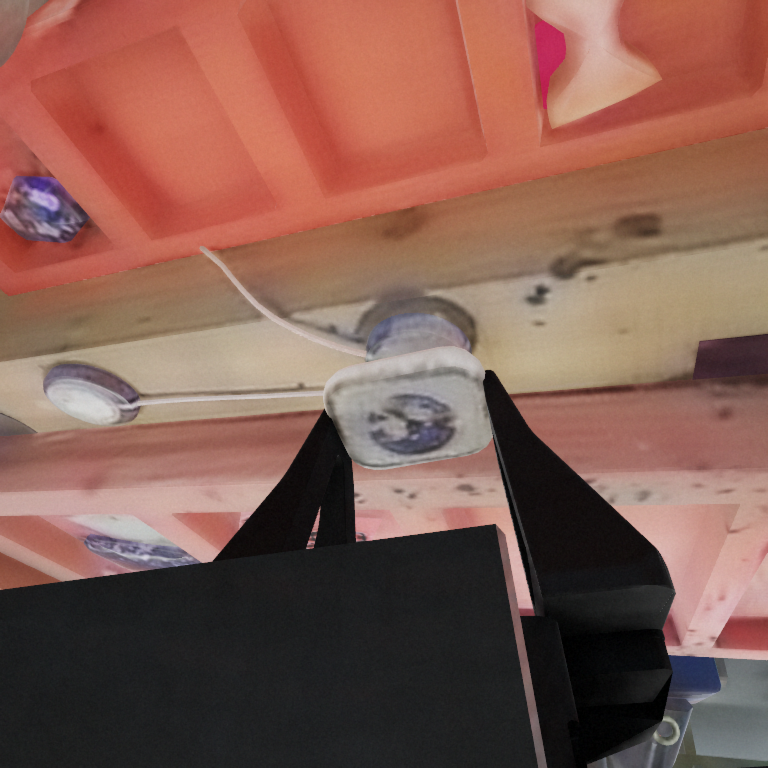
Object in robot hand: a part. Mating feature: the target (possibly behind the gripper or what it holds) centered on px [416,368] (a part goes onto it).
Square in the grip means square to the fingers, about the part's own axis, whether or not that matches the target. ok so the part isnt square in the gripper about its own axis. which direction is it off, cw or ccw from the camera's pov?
ccw

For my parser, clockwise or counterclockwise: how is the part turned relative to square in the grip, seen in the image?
counterclockwise

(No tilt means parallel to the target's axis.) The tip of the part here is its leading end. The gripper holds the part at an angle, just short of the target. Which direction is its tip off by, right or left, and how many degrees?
Left, 5 degrees

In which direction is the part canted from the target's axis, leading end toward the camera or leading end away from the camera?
away

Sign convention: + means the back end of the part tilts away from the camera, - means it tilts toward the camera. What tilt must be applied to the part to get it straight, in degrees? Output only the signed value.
+10

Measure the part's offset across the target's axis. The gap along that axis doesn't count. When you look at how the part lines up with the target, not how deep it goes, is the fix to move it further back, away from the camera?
Yes

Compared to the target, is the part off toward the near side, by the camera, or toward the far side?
Toward the near side, 9.0 mm.

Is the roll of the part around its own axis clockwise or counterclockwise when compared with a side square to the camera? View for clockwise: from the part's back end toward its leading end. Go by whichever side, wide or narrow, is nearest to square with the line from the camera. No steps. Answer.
counterclockwise

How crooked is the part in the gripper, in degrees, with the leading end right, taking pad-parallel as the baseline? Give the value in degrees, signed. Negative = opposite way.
0

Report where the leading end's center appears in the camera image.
(410, 398)

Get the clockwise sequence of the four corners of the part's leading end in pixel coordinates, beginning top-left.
(321, 368), (471, 337), (492, 426), (360, 449)

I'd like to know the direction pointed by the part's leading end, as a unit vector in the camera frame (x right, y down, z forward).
[0.02, -0.68, 0.74]

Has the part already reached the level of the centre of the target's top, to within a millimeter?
no

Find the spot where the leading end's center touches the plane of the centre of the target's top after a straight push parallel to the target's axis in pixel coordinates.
(415, 350)

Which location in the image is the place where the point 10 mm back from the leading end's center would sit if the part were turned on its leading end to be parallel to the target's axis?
(407, 427)
